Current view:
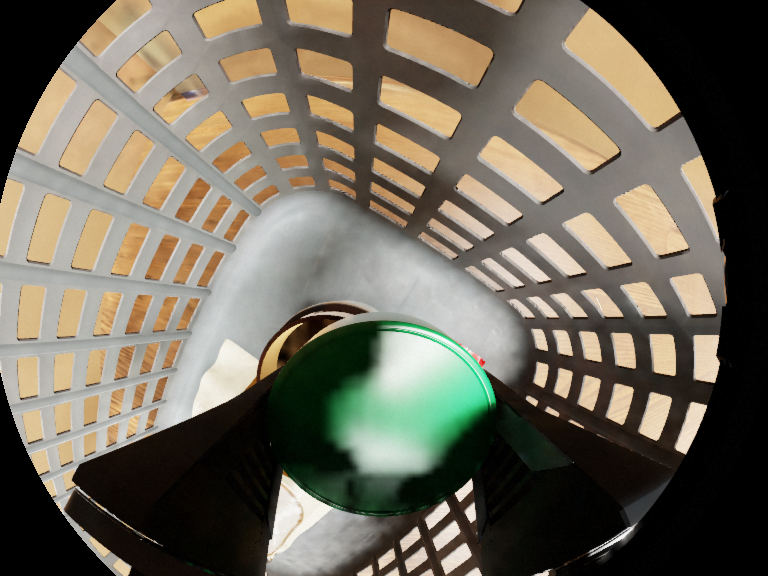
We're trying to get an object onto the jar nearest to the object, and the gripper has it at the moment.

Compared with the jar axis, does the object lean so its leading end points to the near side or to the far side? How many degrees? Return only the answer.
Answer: 1.2° to the near side
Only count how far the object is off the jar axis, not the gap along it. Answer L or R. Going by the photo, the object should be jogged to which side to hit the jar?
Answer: L
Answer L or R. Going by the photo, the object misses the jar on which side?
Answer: R
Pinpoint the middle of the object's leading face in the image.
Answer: (381, 408)
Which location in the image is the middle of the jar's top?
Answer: (327, 391)
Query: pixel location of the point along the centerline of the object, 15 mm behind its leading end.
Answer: (382, 430)
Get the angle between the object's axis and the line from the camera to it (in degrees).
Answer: 25.5
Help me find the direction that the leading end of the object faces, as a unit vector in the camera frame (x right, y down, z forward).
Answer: [-0.03, 0.00, 1.00]
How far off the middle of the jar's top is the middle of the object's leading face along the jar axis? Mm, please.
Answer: 10.4 mm
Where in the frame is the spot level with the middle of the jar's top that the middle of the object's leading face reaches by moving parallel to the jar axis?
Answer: (380, 397)
